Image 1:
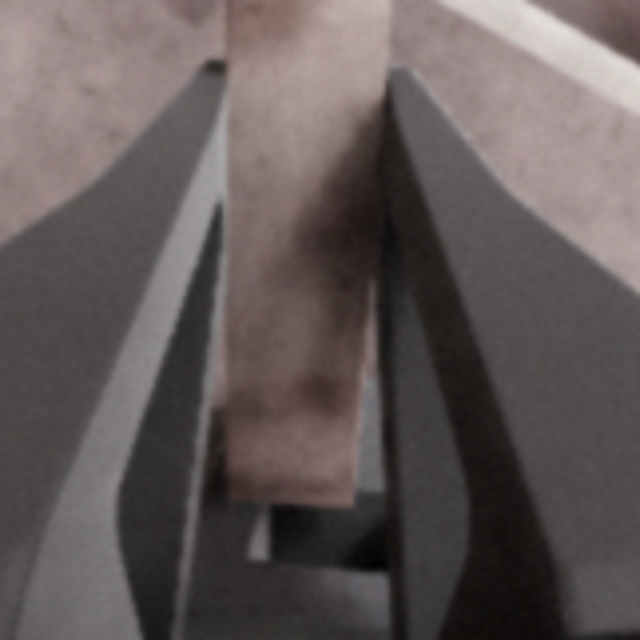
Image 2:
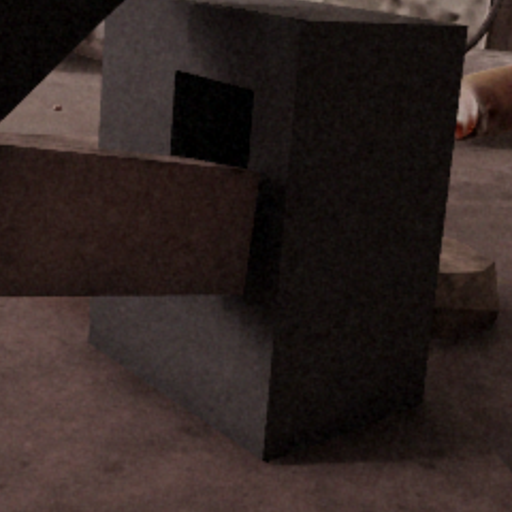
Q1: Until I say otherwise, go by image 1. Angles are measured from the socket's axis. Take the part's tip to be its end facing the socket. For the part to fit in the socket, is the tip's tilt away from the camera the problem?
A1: Yes
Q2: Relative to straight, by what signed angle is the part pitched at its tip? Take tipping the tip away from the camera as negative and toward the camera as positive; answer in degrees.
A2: -9°
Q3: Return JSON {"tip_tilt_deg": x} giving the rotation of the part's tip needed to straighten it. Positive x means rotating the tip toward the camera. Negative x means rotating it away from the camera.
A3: {"tip_tilt_deg": 9}
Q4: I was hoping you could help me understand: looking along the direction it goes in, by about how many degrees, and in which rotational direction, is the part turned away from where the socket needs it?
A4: 6° counterclockwise
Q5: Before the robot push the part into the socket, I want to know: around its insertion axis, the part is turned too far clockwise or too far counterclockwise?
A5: Too far counterclockwise
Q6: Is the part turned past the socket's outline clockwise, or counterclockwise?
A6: counterclockwise
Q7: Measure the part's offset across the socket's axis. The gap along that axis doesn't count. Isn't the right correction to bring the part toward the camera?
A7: Yes
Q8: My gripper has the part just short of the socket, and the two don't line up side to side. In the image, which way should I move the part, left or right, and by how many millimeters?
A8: Right, 5 mm
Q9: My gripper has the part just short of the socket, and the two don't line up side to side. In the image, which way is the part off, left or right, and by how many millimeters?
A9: Left, 5 mm
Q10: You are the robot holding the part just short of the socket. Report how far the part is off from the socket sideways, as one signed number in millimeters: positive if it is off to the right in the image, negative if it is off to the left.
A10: -5 mm
